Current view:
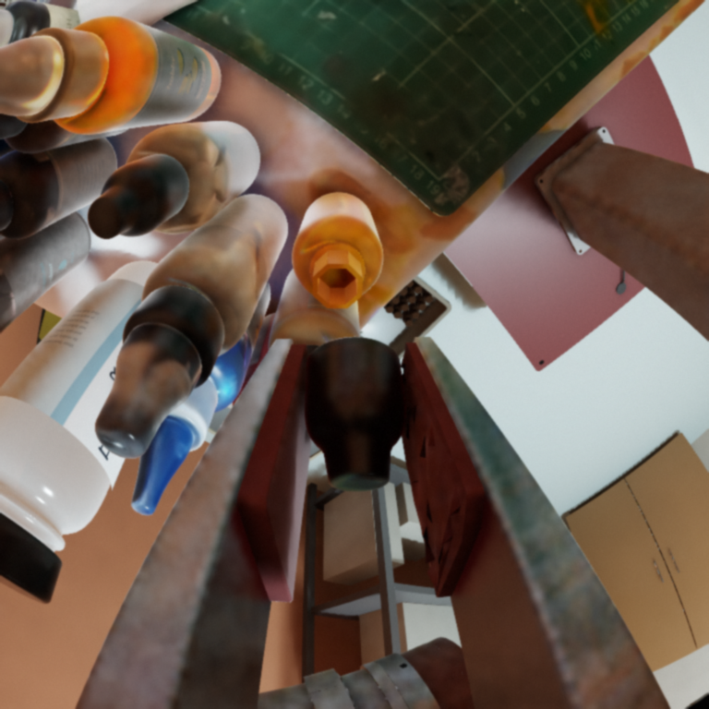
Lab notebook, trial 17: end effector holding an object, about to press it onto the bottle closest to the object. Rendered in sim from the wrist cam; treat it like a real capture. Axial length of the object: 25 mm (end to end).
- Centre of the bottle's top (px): [337, 286]
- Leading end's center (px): [353, 366]
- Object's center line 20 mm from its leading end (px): [356, 458]
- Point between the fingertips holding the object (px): [354, 389]
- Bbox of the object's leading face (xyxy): [306, 335, 400, 391]
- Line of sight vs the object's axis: 54°
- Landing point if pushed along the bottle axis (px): [348, 291]
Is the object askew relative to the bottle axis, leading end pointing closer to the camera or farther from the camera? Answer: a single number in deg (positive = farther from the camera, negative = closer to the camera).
-15
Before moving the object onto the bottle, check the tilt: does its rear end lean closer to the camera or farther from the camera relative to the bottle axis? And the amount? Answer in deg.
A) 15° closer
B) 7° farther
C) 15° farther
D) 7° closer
C
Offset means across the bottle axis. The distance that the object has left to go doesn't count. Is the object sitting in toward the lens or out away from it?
out
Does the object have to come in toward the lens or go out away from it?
in
